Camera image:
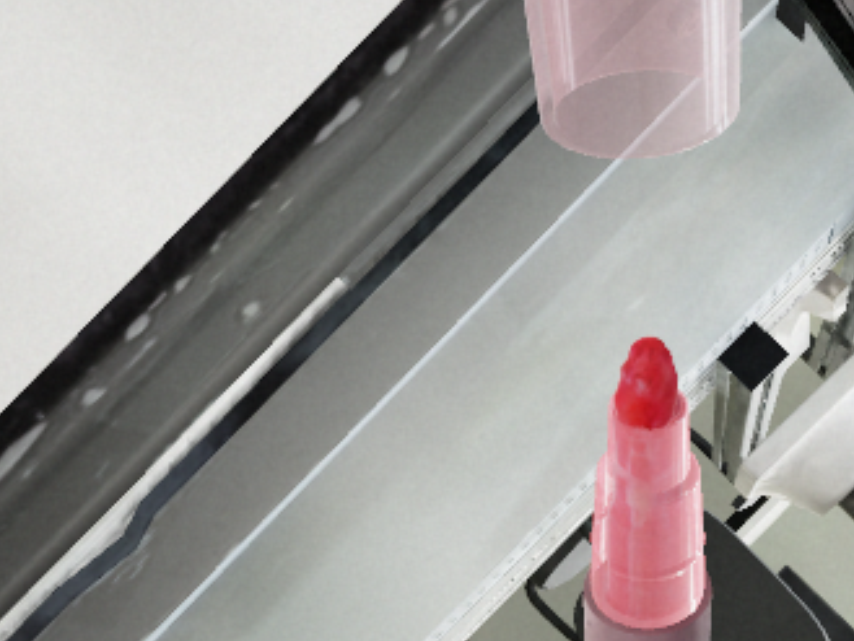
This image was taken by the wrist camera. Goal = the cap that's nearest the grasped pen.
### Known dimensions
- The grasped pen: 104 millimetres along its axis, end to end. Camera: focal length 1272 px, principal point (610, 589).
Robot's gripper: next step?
Swing the grasped pen's tail end 3° to the right, pivoting on its leading end. Then guide it straight in.
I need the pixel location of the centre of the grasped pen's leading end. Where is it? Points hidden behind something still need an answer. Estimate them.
(650, 340)
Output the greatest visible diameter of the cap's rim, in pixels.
171 px
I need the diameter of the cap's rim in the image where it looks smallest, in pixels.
81 px
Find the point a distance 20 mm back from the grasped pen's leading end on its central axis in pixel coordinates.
(649, 537)
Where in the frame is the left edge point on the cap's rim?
(553, 116)
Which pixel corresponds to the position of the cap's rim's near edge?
(642, 152)
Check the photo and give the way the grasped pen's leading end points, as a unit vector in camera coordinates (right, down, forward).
[-0.02, -0.68, -0.74]
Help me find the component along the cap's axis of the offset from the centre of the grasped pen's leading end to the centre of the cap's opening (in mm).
16.5 mm
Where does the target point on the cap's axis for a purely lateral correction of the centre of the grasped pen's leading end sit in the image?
(652, 327)
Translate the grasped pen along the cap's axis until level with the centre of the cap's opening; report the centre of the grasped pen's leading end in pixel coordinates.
(636, 122)
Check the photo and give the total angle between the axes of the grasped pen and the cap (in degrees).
3°
